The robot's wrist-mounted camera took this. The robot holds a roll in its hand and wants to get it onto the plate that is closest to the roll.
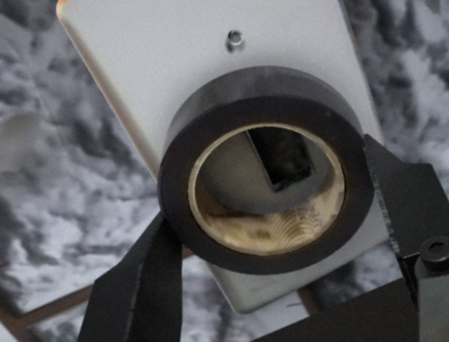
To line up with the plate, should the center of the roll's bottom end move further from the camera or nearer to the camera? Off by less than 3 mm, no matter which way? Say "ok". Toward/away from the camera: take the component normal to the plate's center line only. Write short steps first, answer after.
Leading end at (264, 158), plate at (264, 137)
Gap along the axis ≈ 4.9 mm
Pushed straight on, it lands at (262, 150)
Its miss has a component of 11.5 px further from the camera
Scale that way ≈ 3.01 px/mm
Offset = 11.5 / 3.01 = 3.8 mm
Answer: Nearer
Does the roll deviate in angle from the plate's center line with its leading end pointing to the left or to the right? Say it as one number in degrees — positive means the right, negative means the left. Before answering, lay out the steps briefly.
Leading end at (264, 158)
10 mm back along its center line: (265, 177)
If it were straight, that would be at (269, 175)
The difference has a component of 4.4 px to the left
At about 3.65 px/mm, that's 4.4 / 3.65 = 1.2 mm
Its back end leans asin(1.2 / 10) = 7° that way, so its leading end points to the right
Answer: 7
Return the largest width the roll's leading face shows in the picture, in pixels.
201
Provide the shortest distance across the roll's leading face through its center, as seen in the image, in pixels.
171
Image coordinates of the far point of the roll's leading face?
(288, 235)
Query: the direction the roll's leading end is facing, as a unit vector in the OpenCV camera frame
[-0.05, -0.53, 0.84]
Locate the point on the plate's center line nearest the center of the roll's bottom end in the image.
(267, 145)
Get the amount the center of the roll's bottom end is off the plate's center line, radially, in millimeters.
4.2
